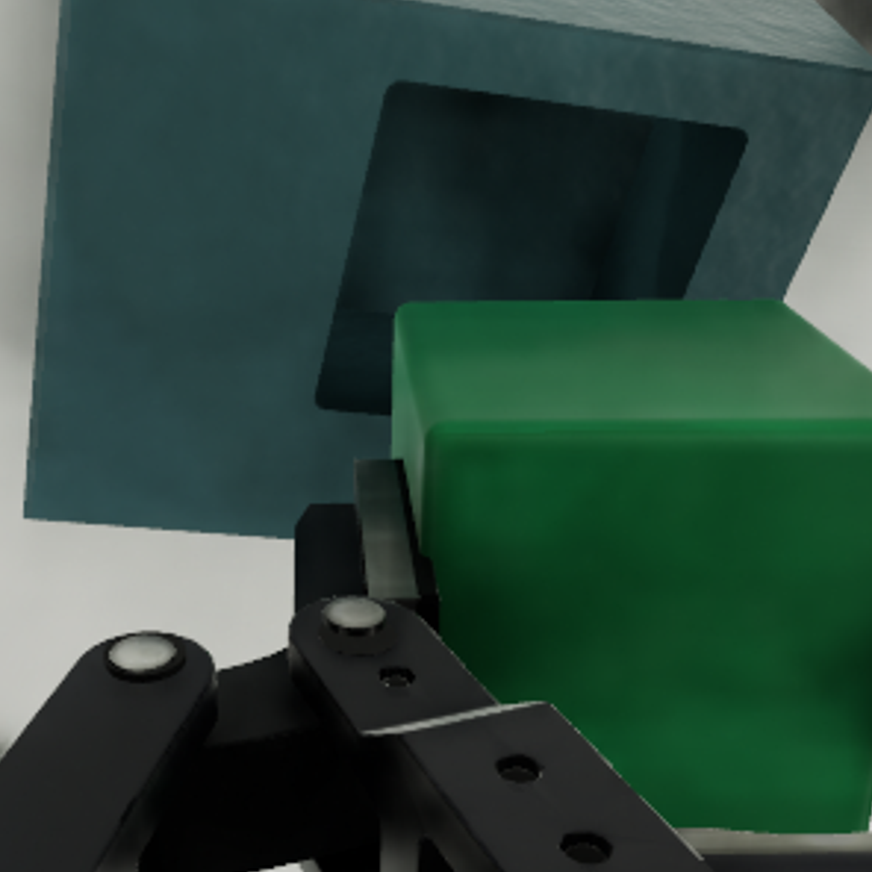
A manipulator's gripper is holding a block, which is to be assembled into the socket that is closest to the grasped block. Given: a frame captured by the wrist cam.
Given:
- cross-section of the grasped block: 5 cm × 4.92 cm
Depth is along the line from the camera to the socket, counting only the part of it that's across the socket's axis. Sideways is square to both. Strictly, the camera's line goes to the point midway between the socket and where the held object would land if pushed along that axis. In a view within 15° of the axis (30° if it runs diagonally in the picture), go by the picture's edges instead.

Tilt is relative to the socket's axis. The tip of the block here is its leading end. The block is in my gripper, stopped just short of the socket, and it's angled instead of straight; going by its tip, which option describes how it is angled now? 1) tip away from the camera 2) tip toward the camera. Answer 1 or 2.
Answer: 1

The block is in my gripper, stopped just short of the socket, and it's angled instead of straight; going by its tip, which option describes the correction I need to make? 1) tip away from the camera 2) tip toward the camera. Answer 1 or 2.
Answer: 2

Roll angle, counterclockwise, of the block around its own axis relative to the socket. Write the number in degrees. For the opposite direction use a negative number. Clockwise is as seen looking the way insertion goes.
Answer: 10.2

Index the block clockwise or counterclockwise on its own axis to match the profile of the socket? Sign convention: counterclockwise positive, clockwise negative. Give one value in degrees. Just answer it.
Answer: -10.2

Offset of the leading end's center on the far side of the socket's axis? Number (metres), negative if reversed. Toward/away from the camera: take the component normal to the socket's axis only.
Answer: 0.0147

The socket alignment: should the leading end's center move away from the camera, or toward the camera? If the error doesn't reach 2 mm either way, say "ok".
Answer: Toward

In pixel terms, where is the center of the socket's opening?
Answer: x=519, y=277

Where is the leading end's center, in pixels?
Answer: x=574, y=482

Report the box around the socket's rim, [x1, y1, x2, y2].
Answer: [311, 78, 753, 438]

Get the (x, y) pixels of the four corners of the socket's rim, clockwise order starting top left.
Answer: x=388, y=78, x=753, y=130, x=624, y=438, x=311, y=408

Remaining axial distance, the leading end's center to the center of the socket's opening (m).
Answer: 0.0281 m
